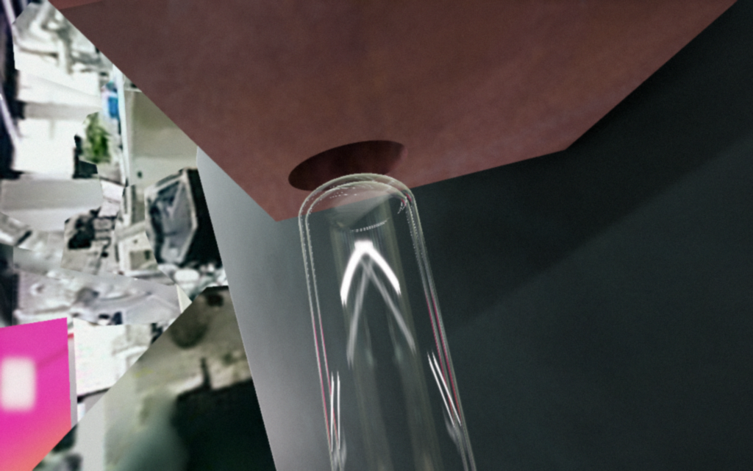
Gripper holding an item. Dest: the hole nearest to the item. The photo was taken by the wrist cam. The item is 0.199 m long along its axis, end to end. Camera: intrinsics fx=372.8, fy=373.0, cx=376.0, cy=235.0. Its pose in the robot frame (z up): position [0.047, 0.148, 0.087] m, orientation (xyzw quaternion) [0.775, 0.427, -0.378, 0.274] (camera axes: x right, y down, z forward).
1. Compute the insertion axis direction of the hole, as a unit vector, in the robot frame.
[-0.98, 0.19, 0.00]
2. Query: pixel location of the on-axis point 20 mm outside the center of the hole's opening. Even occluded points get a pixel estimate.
(378, 281)
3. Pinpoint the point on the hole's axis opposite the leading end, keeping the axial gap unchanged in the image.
(351, 176)
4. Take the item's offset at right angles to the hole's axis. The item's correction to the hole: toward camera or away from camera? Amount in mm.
Toward camera, 2.3 mm.
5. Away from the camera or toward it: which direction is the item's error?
Away from the camera.
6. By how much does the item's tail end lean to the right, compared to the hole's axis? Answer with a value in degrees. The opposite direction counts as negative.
-4
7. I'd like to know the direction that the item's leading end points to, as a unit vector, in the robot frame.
[-0.98, 0.17, -0.10]
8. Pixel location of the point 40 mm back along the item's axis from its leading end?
(396, 426)
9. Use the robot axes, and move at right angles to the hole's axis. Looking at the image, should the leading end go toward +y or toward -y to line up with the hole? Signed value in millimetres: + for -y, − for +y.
-1.9
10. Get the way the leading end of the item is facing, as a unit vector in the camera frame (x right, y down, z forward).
[-0.18, -0.94, 0.28]
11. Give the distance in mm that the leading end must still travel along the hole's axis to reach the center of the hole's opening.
1.6 mm
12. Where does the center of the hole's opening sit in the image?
(349, 168)
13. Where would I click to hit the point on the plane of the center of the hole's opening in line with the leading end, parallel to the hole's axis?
(349, 173)
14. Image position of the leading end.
(351, 181)
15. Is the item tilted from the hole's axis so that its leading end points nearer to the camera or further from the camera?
further
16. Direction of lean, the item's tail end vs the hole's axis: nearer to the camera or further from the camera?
nearer
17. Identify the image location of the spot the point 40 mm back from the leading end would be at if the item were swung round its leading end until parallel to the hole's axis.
(413, 416)
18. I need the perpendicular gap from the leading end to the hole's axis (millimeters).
2.3 mm
